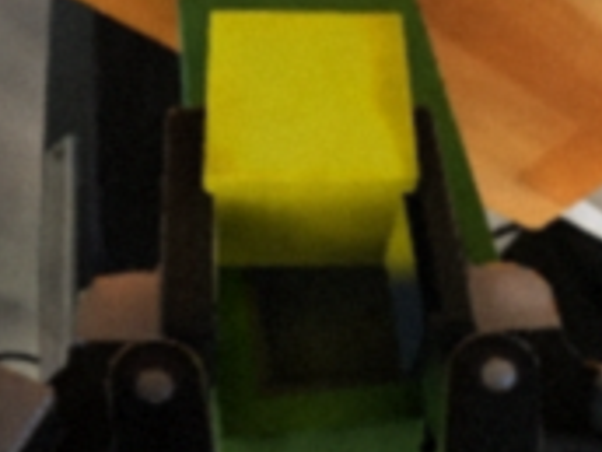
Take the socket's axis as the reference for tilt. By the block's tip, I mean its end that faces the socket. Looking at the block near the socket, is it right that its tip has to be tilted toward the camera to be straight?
Yes

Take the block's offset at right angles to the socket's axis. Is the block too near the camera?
No

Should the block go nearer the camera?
Yes

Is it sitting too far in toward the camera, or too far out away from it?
Too far out away from it

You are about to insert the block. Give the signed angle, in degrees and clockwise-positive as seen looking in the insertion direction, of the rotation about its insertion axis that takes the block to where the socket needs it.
-6°

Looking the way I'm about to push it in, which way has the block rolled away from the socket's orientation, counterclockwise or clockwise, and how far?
Clockwise, 6°.

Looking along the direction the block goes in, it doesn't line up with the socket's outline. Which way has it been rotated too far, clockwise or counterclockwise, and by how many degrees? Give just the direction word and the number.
clockwise 6

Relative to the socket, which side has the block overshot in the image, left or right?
Left
